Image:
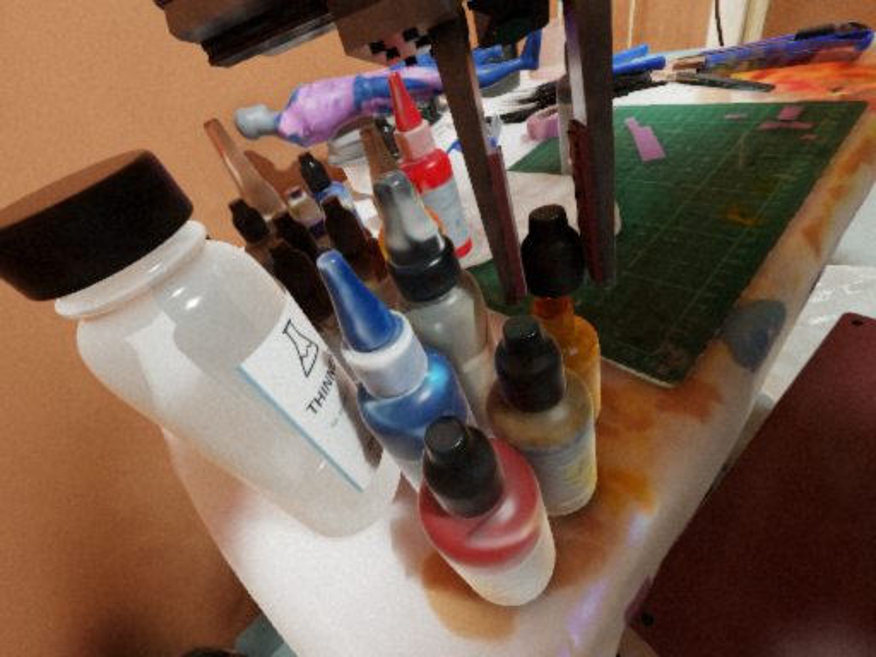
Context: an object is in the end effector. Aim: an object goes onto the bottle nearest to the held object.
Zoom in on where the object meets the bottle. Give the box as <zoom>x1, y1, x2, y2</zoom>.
<zoom>460, 160, 640, 340</zoom>
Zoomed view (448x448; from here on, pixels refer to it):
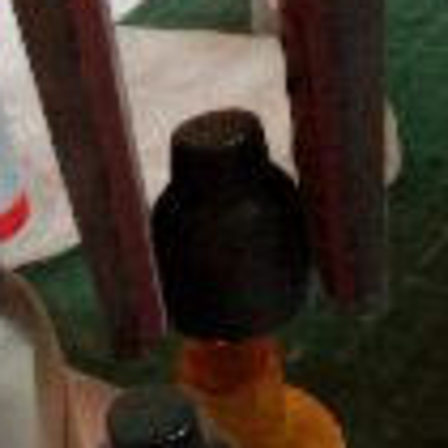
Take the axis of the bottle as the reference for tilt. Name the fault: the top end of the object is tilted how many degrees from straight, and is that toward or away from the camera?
5 degrees away from the camera
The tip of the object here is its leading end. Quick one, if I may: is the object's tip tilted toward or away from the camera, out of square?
Toward
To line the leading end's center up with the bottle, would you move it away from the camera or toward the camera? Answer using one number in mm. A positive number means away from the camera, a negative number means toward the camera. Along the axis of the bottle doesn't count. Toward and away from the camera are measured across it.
1.3
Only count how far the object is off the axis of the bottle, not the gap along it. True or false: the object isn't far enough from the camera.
True
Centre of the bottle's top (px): (227, 359)
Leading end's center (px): (236, 300)
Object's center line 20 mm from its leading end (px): (217, 163)
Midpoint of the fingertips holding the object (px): (237, 296)
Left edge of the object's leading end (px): (161, 312)
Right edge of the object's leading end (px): (314, 288)
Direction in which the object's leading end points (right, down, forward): [0.29, 0.75, 0.59]
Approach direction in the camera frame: [0.28, 0.69, 0.66]
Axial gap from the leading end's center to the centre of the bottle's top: 11.4 mm
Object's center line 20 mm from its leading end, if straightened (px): (221, 170)
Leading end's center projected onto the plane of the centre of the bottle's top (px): (243, 363)
